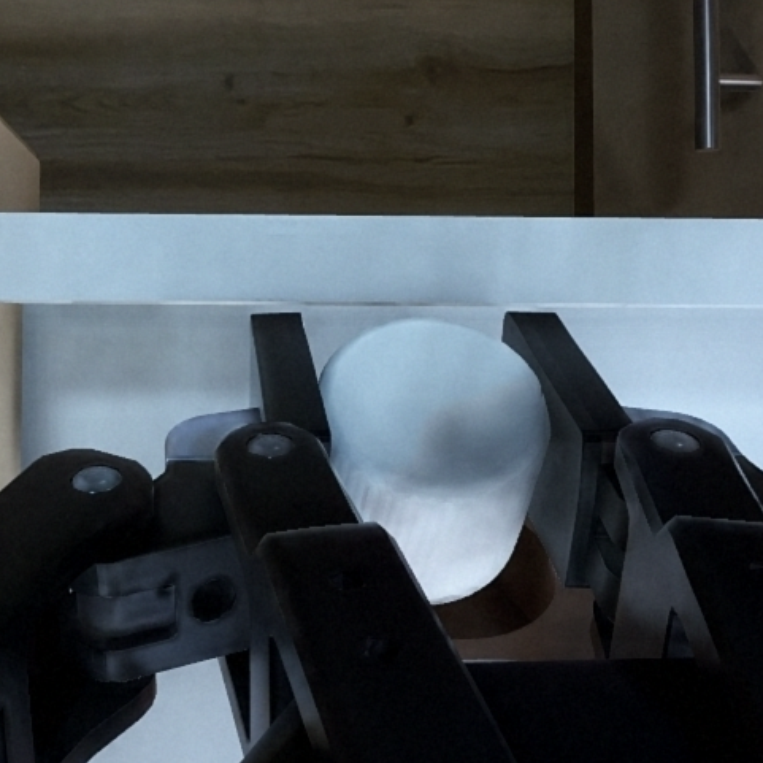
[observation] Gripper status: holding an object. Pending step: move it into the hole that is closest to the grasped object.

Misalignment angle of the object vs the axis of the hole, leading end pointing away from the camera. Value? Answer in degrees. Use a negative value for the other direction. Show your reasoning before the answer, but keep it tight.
If it were straight, the object would be seen about 55° from end-on
It's seen about 37° from end-on
Its back end leans 55 - 37 = 18° nearer to the camera, so its leading end points further from the camera
So: 18
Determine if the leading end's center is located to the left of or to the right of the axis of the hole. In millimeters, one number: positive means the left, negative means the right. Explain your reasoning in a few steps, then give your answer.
Leading end at (406, 506), hole at (442, 558)
Gap along the axis ≈ 8.4 mm
Pushed straight in, it lands at (402, 554)
Its miss has a component of 40.2 px to the left
Scale that way ≈ 7.15 px/mm
Offset = 40.2 / 7.15 = 5.6 mm
So: 5.6
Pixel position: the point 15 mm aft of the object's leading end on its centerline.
(419, 437)
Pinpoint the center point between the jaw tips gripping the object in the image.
(396, 377)
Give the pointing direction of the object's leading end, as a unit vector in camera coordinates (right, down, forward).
[0.00, 0.73, 0.68]
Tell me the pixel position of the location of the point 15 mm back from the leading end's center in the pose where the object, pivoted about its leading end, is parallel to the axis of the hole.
(415, 413)
